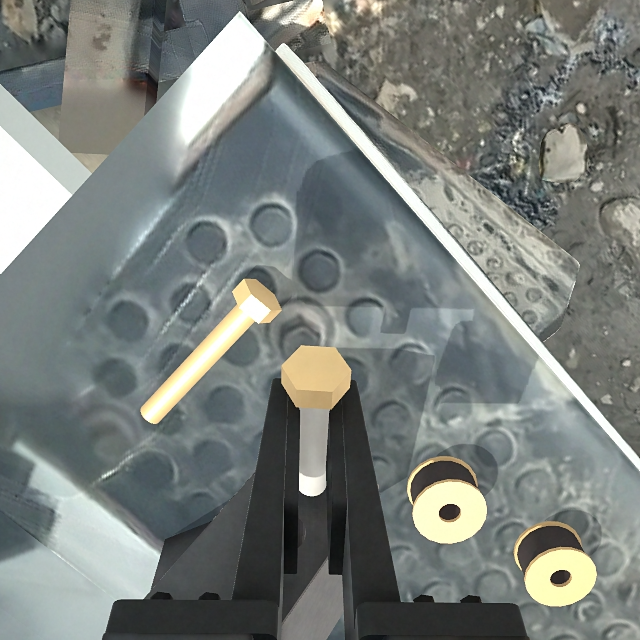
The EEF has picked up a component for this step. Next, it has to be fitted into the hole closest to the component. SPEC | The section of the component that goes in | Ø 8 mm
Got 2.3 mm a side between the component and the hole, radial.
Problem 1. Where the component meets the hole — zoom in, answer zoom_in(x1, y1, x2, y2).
zoom_in(210, 380, 410, 580)
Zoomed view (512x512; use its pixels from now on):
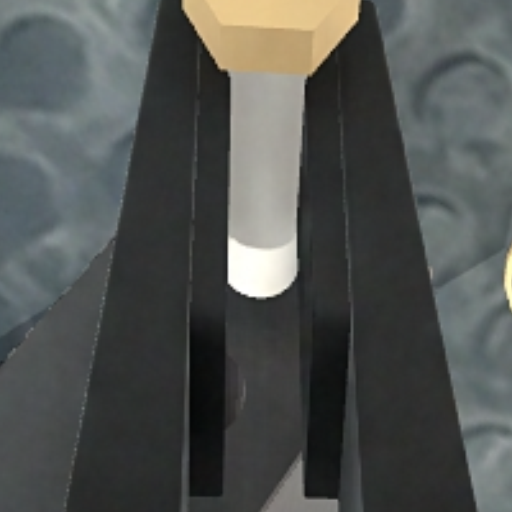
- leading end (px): (260, 266)
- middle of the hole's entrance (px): (185, 390)
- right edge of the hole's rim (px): (245, 391)
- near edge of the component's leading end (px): (259, 299)
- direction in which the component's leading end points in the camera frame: [-0.03, 0.73, 0.68]
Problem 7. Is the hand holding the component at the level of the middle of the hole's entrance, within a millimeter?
no
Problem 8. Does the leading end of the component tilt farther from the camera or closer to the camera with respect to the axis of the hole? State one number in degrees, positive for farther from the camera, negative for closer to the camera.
+4.5
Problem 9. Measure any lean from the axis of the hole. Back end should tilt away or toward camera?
away
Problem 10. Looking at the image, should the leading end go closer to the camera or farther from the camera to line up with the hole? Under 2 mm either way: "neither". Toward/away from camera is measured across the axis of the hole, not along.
closer
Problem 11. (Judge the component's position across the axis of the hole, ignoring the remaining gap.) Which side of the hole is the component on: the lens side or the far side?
the far side
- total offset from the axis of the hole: 13 mm
